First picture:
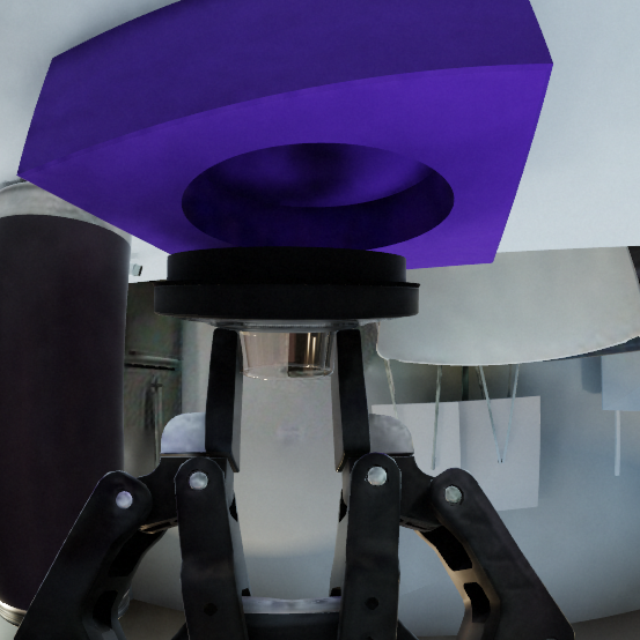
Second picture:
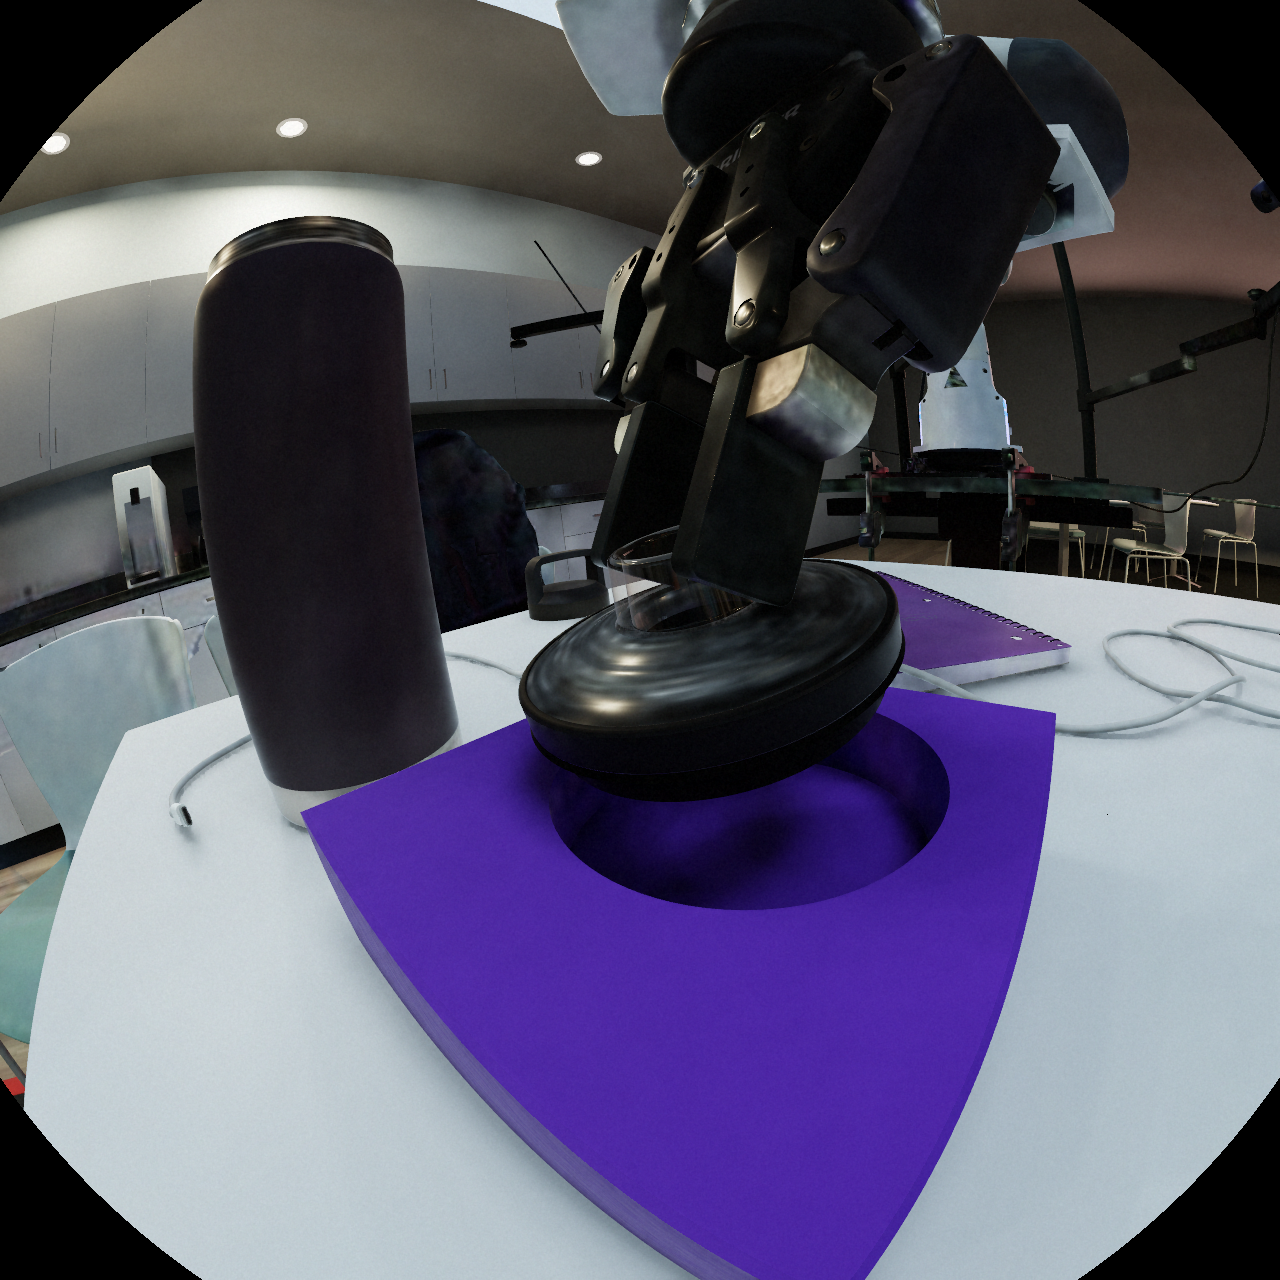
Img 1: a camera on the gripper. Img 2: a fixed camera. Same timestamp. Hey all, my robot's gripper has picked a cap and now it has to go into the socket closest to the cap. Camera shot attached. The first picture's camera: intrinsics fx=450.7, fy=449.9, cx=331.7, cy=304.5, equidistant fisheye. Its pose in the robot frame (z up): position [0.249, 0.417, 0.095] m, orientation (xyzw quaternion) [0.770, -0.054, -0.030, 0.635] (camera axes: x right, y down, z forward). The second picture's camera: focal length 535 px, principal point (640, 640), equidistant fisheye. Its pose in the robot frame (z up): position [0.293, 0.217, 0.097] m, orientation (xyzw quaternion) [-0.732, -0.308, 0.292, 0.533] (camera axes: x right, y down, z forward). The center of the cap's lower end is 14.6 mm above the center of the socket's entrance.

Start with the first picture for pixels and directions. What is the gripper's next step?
Swing the cap's back end 12° closer to the camera, pivoting on its leading end. Shift the cap 9.4 mm right. Then slide it straight in.
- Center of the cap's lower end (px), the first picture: (286, 259)
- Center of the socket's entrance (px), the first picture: (318, 213)
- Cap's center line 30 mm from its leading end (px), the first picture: (286, 361)
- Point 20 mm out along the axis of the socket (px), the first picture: (319, 276)
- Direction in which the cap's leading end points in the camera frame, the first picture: [0.01, -1.00, -0.02]
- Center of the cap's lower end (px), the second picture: (719, 691)
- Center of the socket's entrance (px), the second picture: (749, 768)
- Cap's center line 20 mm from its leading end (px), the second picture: (695, 602)
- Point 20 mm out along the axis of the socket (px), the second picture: (746, 678)
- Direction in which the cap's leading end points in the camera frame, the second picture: [0.29, 0.90, 0.34]
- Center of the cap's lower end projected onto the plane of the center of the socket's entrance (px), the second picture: (722, 752)
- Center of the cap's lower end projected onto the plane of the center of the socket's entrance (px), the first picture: (286, 213)
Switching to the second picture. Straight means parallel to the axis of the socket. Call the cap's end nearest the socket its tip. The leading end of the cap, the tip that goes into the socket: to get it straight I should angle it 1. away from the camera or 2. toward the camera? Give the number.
2
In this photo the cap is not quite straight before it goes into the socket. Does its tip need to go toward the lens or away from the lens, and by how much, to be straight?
Toward the lens, 7°
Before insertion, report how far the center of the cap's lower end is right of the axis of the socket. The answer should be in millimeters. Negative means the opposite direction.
-5.6
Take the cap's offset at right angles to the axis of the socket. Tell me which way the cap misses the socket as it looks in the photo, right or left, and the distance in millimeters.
Left, 5.6 millimeters
